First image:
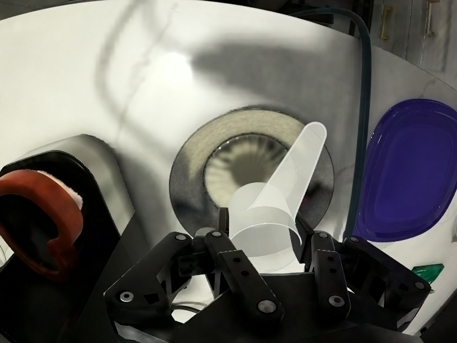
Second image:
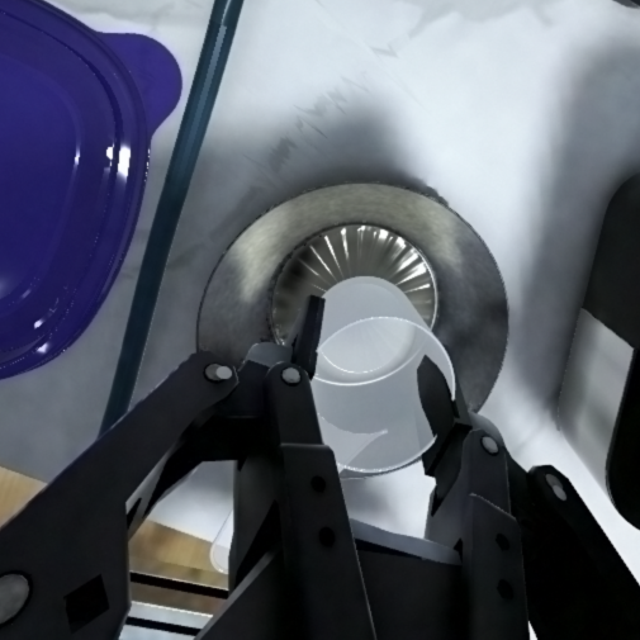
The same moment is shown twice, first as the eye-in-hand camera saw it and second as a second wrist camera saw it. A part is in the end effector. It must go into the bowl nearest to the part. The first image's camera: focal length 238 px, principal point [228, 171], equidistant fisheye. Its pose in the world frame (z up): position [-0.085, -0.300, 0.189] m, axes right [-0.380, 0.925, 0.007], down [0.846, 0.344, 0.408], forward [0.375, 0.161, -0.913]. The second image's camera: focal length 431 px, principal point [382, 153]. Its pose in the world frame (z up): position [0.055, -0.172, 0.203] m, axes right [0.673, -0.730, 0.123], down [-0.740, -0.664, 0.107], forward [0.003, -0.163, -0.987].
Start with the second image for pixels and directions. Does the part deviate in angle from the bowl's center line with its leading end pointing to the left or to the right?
left

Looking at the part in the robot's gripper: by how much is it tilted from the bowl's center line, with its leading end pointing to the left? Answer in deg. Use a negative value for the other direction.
2

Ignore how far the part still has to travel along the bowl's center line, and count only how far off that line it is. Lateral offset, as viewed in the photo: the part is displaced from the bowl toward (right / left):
Right

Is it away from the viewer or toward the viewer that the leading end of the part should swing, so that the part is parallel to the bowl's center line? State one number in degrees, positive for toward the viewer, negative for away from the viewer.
4

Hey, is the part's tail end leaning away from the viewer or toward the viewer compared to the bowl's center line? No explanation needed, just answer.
toward

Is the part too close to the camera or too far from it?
Too close
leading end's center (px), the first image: [256, 205]
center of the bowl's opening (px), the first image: [254, 195]
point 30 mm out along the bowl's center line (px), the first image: [259, 217]
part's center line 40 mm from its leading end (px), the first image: [262, 242]
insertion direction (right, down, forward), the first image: [-0.01, -0.41, 0.91]
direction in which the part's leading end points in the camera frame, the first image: [-0.01, -0.49, 0.87]
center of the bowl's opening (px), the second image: [359, 335]
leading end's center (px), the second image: [362, 327]
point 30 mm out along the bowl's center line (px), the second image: [365, 380]
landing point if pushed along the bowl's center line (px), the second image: [361, 321]
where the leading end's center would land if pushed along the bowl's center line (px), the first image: [255, 201]
